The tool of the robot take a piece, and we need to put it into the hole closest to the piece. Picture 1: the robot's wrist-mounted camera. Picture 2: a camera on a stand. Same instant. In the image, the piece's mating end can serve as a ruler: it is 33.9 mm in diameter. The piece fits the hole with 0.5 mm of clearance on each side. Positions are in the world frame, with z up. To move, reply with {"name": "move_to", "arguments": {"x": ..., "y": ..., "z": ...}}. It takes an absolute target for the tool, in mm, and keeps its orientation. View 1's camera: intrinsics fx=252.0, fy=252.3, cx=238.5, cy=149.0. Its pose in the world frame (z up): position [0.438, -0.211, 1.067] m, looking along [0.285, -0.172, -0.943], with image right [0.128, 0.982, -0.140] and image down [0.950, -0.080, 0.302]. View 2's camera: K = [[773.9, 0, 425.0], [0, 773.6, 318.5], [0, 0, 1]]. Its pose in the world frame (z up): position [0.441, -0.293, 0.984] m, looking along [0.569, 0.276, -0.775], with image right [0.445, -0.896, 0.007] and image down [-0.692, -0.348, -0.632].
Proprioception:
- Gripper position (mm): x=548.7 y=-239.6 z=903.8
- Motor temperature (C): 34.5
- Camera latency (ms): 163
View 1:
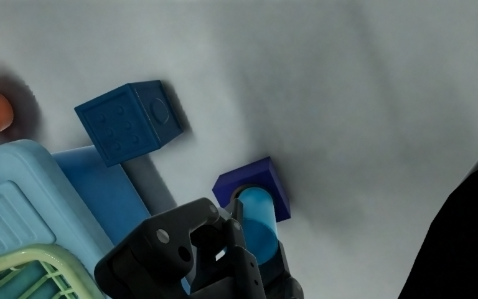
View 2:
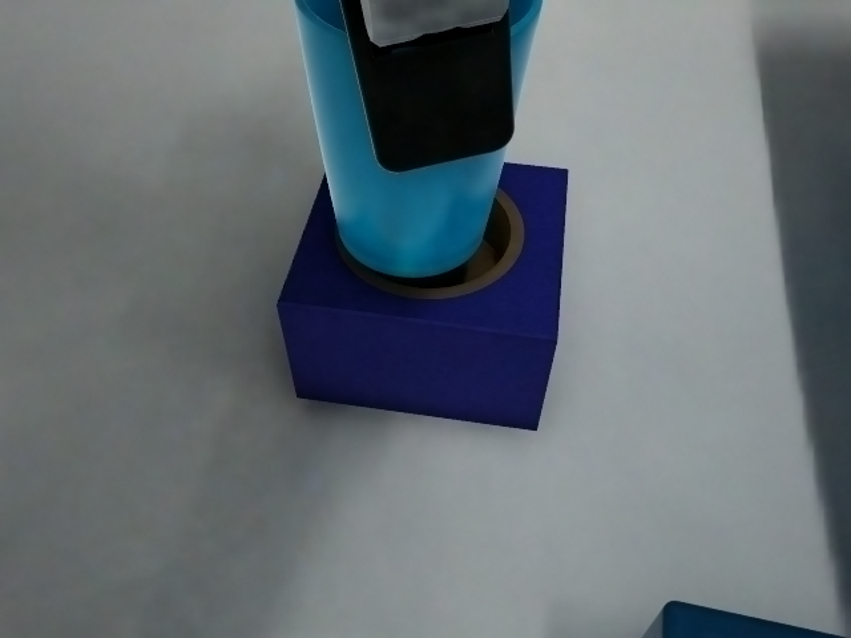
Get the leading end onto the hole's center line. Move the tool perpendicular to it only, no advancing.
{"name": "move_to", "arguments": {"x": 551.3, "y": -242.6, "z": 903.8}}

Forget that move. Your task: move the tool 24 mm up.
{"name": "move_to", "arguments": {"x": 548.7, "y": -239.6, "z": 927.8}}
